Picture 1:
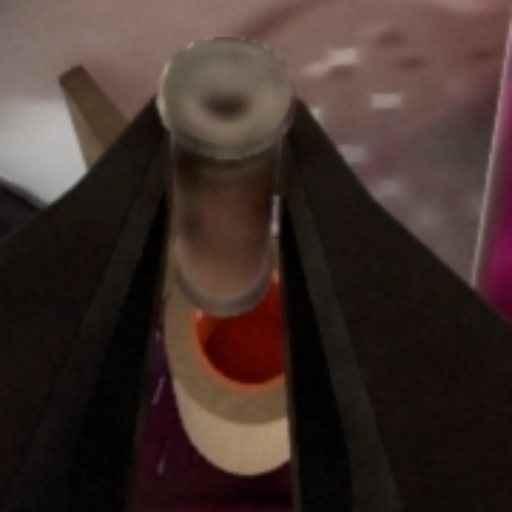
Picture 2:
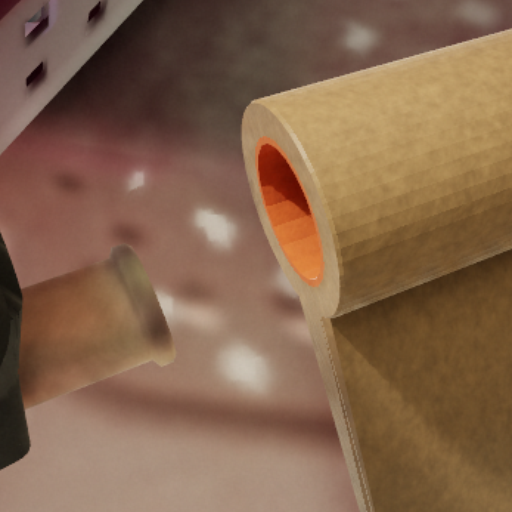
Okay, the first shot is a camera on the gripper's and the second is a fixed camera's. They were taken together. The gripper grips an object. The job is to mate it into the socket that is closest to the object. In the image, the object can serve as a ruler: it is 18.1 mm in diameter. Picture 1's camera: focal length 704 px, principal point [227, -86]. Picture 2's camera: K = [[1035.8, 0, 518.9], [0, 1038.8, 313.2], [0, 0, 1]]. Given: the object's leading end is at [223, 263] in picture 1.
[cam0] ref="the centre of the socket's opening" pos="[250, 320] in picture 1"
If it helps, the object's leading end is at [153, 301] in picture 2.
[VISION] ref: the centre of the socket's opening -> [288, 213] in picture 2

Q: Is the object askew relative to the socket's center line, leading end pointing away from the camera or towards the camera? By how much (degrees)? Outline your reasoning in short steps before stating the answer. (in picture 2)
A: If it were straight, the object would be seen about 82° from end-on
It's seen about 85° from end-on
Its back end leans 85 - 82 = 3° away from the camera, so its leading end points towards the camera
Answer: towards, 3°

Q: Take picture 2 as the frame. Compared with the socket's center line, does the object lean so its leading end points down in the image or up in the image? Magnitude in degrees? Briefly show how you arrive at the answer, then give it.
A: Leading end at [153, 301]
10 mm back along its center line: [82, 327]
If it were straight, that would be at [82, 325]
The difference has a component of 1.2 px down in the image
At about 7.23 px/mm, that's 1.2 / 7.23 = 0.2 mm
Its back end leans asin(0.2 / 10) = 1° that way, so its leading end points up in the image
Answer: up, 1°
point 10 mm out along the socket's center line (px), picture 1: [251, 304]
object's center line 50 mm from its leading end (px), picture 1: [227, 99]
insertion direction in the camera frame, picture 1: [0.00, 0.72, 0.70]
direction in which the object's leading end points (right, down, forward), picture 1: [-0.01, 0.76, 0.65]
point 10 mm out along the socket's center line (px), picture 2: [226, 233]
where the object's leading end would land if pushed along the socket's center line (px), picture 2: [302, 248]
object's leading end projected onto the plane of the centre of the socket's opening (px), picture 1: [224, 306]
